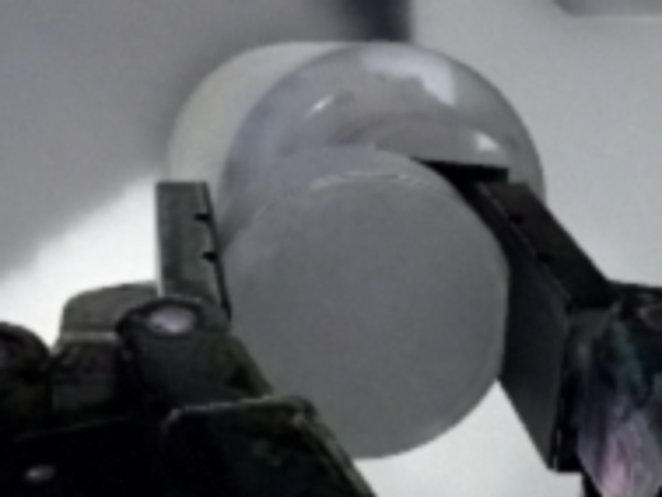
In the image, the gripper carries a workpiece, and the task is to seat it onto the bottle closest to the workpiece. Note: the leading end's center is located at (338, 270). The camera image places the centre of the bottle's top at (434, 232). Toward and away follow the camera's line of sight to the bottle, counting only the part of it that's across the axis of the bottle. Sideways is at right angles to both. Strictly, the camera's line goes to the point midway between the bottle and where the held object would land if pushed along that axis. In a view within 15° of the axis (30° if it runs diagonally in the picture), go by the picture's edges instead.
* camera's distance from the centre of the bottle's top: 18.4 cm
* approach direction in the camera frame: [-0.10, -0.01, 0.99]
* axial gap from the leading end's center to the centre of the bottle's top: 6.7 mm
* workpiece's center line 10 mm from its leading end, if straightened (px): (358, 284)
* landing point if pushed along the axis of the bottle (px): (325, 262)
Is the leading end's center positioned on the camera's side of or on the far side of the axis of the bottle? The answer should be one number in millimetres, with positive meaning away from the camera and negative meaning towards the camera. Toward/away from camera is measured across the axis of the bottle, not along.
-12.3
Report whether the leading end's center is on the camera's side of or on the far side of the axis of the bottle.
camera's side
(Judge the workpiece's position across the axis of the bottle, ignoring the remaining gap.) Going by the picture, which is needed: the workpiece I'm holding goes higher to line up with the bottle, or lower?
higher
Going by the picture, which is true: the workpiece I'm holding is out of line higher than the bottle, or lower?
lower
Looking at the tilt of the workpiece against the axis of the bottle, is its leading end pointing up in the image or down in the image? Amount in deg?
up, 13.1°
